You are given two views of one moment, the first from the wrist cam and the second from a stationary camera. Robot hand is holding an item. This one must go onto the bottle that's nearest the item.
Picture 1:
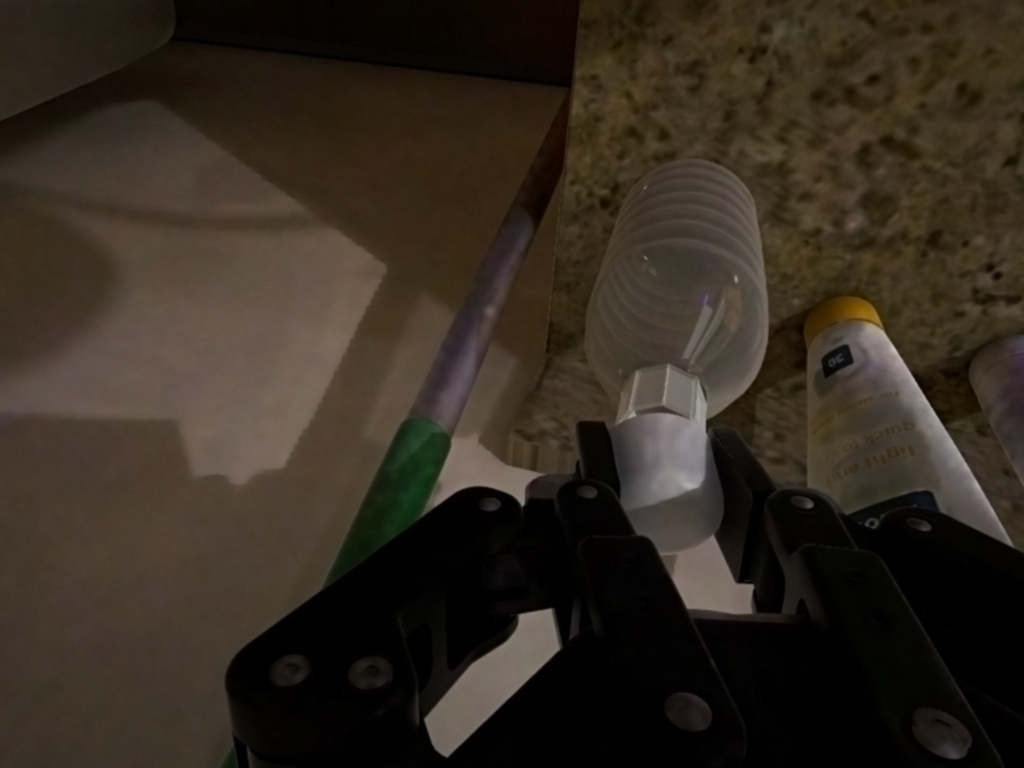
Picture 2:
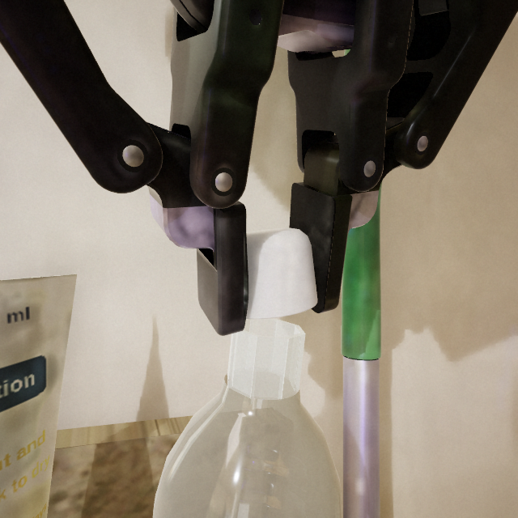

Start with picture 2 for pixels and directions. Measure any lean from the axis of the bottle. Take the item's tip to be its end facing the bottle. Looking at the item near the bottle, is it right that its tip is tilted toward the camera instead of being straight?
No
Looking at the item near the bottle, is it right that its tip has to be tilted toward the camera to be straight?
Yes
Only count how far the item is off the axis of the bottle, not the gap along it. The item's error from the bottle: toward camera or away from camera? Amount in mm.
Away from camera, 1 mm.
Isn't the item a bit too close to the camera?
No
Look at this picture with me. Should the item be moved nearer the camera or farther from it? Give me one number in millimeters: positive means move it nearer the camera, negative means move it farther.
+1 mm
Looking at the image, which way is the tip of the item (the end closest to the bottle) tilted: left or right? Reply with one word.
right
